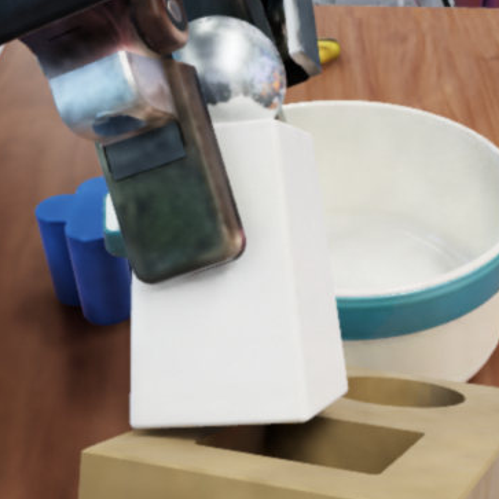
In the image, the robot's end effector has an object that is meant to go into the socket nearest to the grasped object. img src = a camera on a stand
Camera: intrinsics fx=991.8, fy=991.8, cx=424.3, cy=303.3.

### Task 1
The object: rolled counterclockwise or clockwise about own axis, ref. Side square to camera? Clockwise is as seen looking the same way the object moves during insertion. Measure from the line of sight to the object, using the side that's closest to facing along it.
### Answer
clockwise
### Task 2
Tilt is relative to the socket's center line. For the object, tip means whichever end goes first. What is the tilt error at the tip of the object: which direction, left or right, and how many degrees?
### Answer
Right, 9°
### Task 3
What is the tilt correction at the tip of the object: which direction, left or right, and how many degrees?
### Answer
Left, 9°
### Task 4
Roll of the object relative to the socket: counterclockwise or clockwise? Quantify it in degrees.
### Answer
counterclockwise, 6 degrees
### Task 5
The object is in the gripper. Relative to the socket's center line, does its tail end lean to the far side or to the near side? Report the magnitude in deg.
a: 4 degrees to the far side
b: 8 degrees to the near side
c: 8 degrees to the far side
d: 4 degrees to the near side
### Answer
a
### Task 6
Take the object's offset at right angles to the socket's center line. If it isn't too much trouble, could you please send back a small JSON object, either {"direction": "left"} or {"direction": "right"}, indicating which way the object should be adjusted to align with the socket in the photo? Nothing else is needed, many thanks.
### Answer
{"direction": "right"}
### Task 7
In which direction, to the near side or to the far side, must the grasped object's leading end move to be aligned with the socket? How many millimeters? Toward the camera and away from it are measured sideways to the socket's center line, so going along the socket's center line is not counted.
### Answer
near side, 5.2 mm
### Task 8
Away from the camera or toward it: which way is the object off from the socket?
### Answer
away
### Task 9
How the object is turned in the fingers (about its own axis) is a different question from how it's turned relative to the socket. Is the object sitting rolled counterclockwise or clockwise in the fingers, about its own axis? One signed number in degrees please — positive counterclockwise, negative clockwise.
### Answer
7
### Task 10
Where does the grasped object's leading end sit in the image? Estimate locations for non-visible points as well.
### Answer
(247, 410)
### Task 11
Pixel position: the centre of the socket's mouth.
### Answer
(317, 438)
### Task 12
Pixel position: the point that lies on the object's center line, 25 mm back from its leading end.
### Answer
(237, 289)
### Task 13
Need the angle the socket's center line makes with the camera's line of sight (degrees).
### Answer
76 degrees
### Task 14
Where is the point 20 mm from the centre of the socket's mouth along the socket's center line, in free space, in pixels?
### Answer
(325, 341)
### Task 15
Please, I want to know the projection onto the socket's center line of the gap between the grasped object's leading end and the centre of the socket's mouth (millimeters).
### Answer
3.5 mm
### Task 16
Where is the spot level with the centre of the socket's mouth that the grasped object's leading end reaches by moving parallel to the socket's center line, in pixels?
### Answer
(245, 427)
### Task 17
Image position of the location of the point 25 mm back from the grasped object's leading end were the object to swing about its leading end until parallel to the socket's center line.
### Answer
(256, 290)
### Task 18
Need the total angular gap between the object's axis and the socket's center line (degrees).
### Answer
10 degrees
